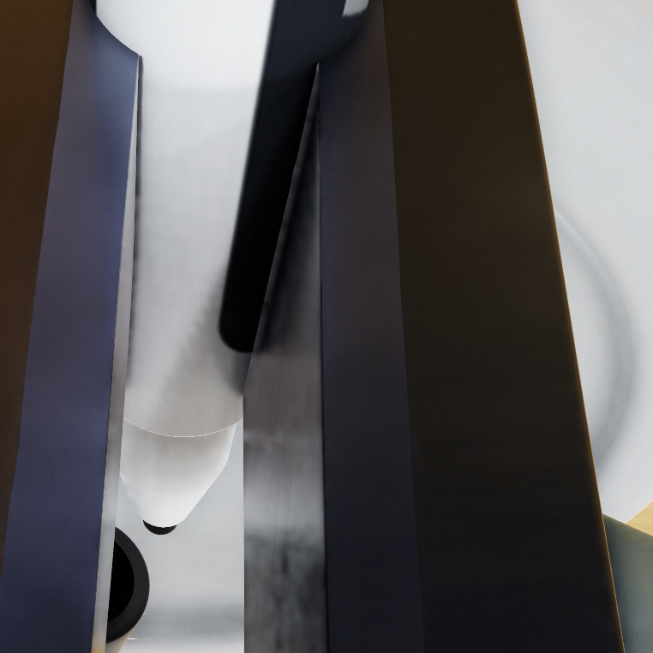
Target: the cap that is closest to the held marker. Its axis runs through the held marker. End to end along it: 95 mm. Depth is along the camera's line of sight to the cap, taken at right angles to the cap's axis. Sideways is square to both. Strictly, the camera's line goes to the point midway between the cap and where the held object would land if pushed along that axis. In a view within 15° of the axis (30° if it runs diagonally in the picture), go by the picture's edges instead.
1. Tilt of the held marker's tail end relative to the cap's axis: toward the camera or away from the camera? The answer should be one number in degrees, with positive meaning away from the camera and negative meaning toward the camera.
-8.5
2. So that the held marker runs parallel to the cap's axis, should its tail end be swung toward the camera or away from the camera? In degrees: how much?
away, 8.5 deg
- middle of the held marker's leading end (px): (159, 528)
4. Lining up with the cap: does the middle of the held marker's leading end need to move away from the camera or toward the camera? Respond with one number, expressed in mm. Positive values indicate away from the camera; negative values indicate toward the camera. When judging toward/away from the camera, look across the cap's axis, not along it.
-2.7
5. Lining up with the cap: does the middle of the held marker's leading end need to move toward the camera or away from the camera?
toward
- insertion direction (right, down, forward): [-0.27, 0.57, 0.77]
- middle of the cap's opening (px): (81, 575)
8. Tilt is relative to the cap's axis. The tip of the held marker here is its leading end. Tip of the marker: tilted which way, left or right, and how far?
9.9° to the right
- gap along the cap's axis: 5.8 mm
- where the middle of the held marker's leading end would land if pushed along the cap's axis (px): (137, 567)
